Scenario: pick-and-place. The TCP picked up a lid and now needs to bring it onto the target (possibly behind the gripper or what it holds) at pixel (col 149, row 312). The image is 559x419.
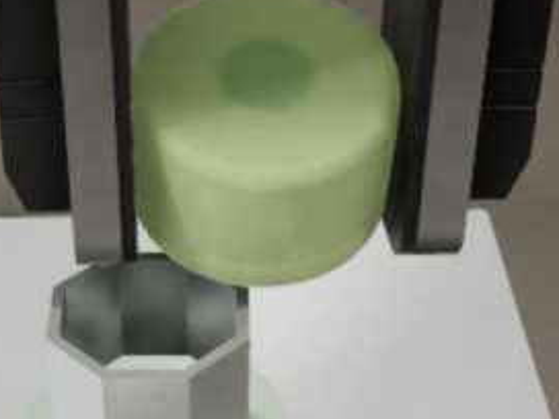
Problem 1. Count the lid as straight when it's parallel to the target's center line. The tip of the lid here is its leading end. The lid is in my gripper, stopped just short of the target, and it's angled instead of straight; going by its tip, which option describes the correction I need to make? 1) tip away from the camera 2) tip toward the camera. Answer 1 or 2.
2

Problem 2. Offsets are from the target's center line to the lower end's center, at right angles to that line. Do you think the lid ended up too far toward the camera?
No

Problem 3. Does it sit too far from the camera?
Yes.

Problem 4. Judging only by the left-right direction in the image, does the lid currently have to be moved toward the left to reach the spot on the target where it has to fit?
Yes

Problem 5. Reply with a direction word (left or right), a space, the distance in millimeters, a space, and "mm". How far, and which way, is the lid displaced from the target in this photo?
right 12 mm

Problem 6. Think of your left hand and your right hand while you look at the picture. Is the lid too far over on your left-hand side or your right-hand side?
It's too far over on the right-hand side.
